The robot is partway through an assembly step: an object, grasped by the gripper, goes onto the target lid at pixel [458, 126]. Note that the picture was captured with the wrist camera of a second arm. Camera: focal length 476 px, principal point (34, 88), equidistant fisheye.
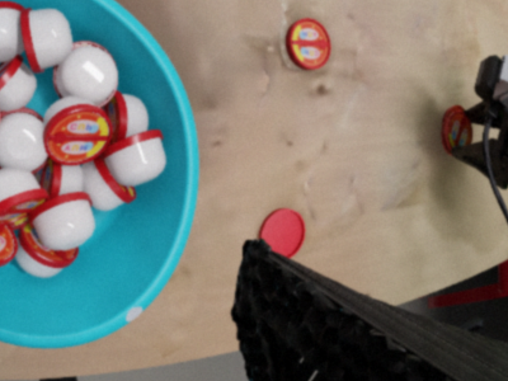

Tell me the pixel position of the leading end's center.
(458, 133)
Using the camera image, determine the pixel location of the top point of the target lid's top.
(457, 104)
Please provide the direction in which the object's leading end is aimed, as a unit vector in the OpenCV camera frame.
[0.04, 0.16, 0.99]
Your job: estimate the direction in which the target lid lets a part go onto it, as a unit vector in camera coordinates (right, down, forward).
[-0.02, 0.10, 0.99]
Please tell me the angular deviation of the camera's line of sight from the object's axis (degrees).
48.4°
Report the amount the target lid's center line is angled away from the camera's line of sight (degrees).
52.3°
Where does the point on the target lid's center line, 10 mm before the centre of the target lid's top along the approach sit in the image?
(464, 126)
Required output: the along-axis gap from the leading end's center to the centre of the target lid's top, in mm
6.9 mm
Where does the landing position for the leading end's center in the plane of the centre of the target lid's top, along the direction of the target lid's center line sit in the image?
(453, 133)
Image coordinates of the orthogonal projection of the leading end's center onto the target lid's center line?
(462, 126)
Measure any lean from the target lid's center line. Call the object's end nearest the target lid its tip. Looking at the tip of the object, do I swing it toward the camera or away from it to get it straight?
Toward
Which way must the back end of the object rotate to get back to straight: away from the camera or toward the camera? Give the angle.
Away from the camera, 4.0°
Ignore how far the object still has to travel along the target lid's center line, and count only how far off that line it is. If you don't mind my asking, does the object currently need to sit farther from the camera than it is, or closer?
farther
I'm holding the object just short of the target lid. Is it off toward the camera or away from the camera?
It's off toward the camera.
